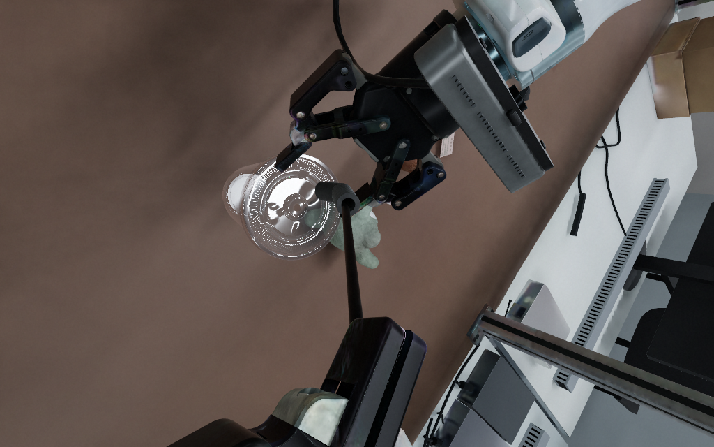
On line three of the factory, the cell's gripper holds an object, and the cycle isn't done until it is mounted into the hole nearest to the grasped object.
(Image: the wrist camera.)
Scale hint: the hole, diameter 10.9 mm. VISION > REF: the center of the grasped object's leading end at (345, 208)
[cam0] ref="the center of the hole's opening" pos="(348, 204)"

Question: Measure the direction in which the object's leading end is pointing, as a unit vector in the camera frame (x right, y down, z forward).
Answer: [-0.06, -0.36, 0.93]
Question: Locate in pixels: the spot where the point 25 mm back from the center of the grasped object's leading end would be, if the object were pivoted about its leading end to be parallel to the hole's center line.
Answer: (349, 217)
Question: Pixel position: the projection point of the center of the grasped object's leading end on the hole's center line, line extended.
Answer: (349, 207)
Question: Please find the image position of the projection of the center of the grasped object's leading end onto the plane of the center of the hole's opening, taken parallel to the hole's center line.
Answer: (344, 205)
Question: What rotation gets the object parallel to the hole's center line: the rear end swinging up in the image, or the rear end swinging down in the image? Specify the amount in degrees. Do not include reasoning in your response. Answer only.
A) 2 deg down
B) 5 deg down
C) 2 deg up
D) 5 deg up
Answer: D
